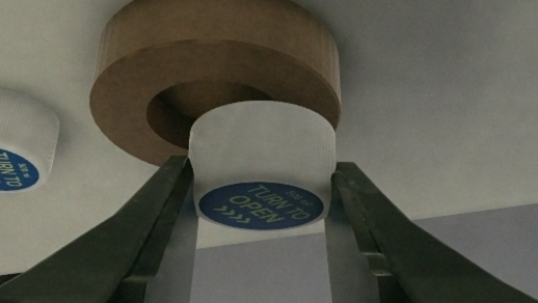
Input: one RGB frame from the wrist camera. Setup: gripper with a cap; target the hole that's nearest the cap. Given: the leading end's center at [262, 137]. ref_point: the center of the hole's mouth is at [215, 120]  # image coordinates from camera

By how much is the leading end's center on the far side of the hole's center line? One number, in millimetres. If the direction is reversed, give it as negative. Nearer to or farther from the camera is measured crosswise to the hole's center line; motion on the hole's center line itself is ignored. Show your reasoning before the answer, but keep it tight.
Leading end at [262, 137], hole at [215, 120]
Gap along the axis ≈ 8.8 mm
Pushed straight in, it lands at [262, 102]
Its miss has a component of 19.3 px towards the camera
Scale that way ≈ 2.47 px/mm
Offset = 19.3 / 2.47 = 7.8 mm
Answer: -7.8
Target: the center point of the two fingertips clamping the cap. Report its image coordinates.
[261, 153]
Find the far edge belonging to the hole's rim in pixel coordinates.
[215, 154]
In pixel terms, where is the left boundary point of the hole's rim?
[146, 117]
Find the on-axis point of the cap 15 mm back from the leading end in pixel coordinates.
[261, 203]
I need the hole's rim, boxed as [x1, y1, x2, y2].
[146, 79, 284, 153]
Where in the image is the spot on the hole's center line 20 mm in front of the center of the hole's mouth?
[210, 200]
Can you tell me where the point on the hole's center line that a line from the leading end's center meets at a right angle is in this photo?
[213, 153]
